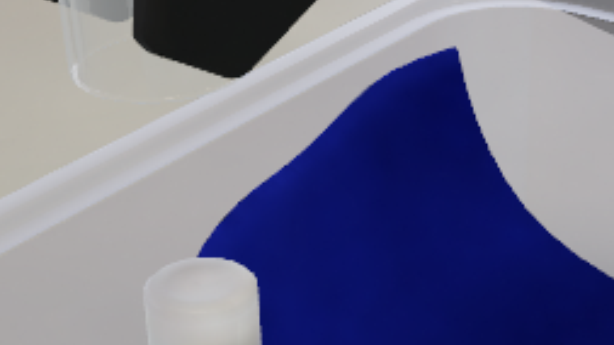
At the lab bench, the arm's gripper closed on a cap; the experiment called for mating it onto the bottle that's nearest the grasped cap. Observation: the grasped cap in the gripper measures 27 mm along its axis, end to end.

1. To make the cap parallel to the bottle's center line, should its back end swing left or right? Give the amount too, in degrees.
1.6 degrees right
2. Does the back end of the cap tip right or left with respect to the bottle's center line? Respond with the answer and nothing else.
left
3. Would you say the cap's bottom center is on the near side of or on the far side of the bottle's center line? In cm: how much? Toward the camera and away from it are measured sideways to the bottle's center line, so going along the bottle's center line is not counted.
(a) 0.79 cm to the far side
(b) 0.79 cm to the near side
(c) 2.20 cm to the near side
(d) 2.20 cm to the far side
a
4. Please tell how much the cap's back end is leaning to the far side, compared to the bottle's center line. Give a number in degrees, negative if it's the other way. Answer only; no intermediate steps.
-0.3
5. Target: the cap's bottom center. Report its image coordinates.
(163, 67)
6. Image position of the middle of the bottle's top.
(200, 281)
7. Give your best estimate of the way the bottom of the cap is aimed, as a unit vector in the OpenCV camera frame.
[0.04, 0.85, 0.53]
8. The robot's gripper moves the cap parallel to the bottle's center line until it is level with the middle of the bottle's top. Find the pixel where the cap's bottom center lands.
(180, 251)
